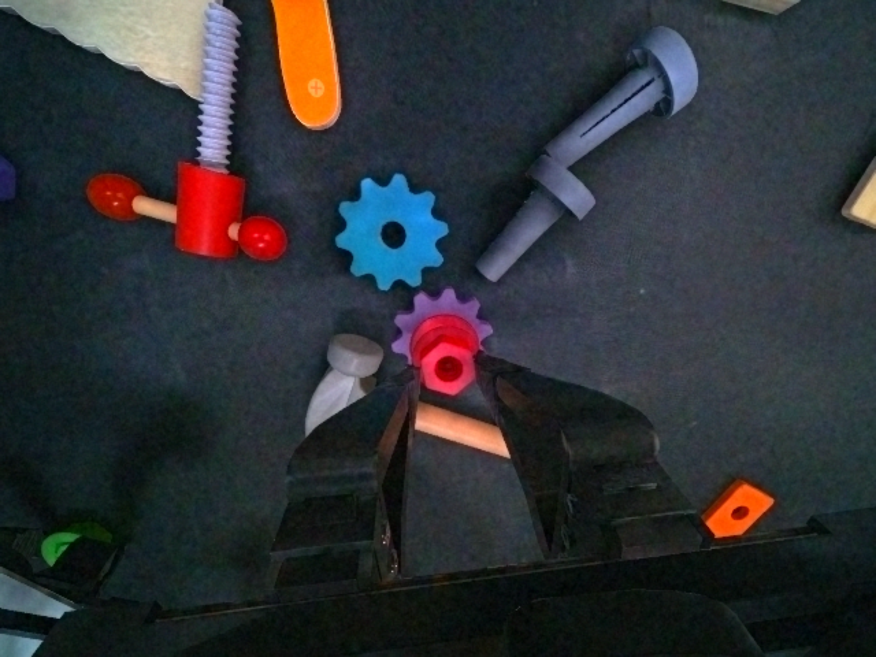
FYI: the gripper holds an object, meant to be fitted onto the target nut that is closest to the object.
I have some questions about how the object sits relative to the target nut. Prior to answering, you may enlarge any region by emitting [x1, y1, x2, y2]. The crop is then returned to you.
[360, 280, 530, 450]
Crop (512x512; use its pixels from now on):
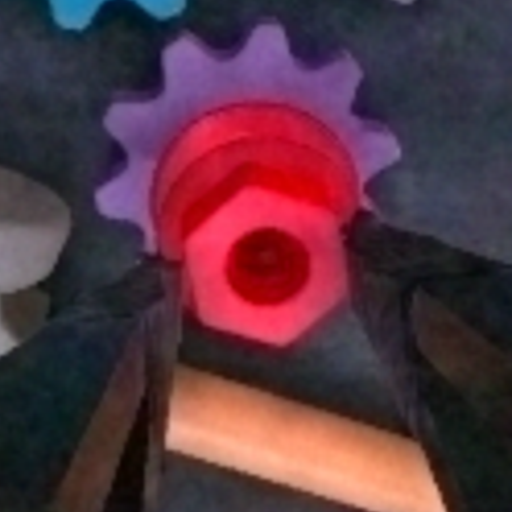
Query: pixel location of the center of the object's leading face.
(261, 235)
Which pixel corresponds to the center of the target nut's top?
(256, 206)
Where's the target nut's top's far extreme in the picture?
(272, 302)
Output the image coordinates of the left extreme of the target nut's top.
(150, 224)
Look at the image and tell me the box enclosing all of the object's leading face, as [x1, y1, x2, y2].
[156, 135, 365, 330]
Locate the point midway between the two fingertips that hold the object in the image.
(260, 251)
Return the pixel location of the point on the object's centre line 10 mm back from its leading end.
(265, 260)
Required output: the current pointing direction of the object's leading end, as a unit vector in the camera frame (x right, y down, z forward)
[-0.04, -0.29, 0.96]
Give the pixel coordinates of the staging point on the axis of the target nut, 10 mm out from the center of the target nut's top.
(259, 228)
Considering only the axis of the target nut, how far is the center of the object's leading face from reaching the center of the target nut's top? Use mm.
0.1 mm
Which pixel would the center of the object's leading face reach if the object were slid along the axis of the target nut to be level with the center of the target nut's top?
(261, 235)
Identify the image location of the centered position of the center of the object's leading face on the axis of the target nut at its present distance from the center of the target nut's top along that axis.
(256, 206)
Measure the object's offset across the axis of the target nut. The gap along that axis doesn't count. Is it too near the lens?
No
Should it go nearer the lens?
Yes
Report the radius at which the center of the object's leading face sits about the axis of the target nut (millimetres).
5.2
